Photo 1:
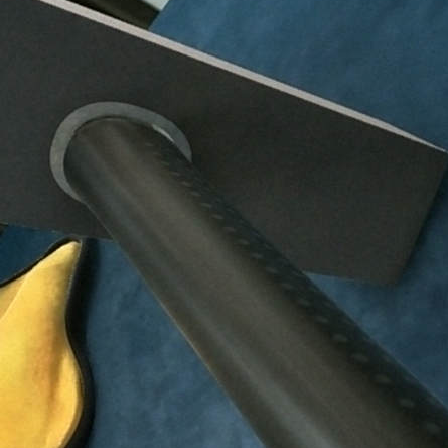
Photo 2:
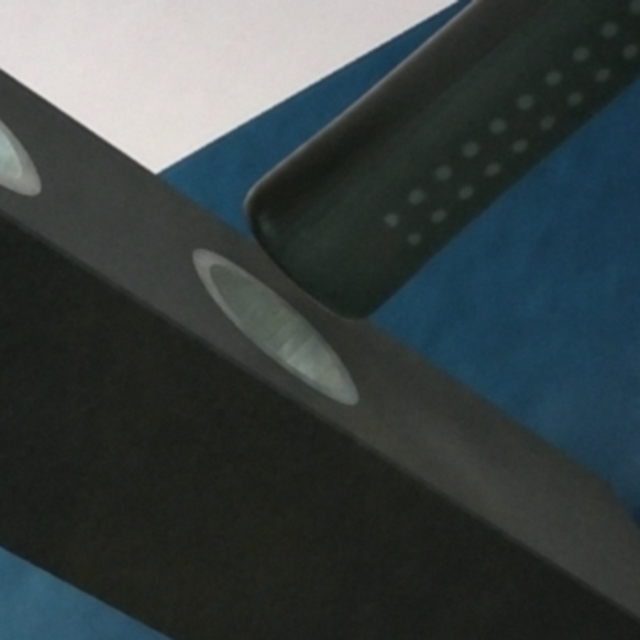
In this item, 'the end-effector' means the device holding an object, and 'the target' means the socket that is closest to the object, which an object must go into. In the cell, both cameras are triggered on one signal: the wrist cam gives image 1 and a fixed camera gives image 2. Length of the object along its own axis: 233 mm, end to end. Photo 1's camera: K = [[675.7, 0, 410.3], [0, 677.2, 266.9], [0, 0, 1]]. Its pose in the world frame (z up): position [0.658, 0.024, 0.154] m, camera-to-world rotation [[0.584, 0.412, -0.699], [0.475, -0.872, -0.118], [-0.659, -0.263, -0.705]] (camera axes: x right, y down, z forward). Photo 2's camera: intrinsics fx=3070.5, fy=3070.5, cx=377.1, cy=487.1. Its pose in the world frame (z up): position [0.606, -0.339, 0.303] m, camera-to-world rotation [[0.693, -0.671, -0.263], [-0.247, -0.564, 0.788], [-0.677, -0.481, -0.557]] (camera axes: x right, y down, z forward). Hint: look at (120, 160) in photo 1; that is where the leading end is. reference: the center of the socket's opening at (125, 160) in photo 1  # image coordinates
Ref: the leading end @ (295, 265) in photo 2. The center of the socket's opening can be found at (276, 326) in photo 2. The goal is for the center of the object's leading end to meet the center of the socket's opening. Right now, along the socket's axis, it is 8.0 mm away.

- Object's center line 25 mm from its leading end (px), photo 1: (162, 209)
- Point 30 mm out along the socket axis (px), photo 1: (169, 207)
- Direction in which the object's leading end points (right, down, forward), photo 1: [-0.60, -0.46, 0.65]
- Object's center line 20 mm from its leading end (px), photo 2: (409, 167)
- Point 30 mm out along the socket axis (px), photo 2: (434, 168)
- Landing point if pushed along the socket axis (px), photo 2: (253, 307)
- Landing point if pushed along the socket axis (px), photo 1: (109, 149)

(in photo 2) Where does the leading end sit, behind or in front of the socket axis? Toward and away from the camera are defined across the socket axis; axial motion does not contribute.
In front

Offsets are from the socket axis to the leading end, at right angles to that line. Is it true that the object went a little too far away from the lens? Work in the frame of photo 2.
No

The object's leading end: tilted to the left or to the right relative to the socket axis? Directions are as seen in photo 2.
Left
